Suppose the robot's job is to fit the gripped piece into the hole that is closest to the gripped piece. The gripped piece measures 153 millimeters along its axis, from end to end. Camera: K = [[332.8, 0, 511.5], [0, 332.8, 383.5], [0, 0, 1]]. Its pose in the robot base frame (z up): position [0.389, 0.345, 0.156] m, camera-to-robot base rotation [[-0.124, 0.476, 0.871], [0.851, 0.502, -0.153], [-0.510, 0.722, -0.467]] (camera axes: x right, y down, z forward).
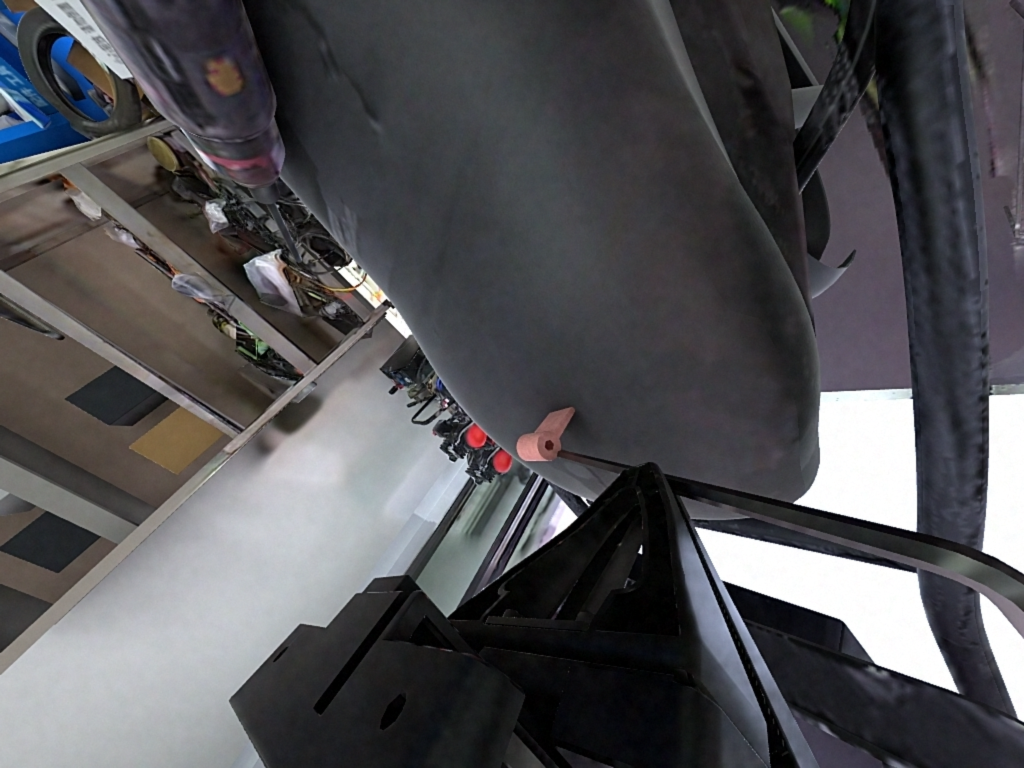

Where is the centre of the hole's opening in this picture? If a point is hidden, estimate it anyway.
(549, 445)

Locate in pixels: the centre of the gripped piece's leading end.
(561, 454)

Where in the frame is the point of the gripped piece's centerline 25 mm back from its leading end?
(581, 460)

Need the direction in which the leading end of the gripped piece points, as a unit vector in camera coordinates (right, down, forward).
[-0.27, 0.09, 0.96]

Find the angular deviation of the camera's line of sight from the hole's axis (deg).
35

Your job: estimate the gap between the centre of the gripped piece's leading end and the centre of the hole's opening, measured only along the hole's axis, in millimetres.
1.7

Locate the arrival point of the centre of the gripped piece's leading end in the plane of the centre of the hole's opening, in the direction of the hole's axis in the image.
(559, 454)

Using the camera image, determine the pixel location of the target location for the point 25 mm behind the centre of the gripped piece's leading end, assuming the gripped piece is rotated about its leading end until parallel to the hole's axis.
(590, 453)

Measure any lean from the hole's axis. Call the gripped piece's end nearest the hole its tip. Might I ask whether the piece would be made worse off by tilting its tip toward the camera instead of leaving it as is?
No

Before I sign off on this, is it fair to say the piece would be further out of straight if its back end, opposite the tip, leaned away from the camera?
No

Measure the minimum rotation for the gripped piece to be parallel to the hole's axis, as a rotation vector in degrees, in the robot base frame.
[-6, -13, -6]

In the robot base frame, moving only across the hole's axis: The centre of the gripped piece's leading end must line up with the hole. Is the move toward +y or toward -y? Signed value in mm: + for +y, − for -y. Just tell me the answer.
-7.6

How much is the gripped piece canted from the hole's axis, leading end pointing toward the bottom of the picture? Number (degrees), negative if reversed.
-7

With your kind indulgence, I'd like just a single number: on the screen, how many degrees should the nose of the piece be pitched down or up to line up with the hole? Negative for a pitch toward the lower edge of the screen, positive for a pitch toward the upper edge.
-7°

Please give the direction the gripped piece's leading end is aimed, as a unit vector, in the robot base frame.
[0.91, -0.33, -0.24]

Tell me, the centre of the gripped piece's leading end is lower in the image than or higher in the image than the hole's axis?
Lower

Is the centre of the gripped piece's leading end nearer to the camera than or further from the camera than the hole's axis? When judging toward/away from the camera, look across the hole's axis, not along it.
Further
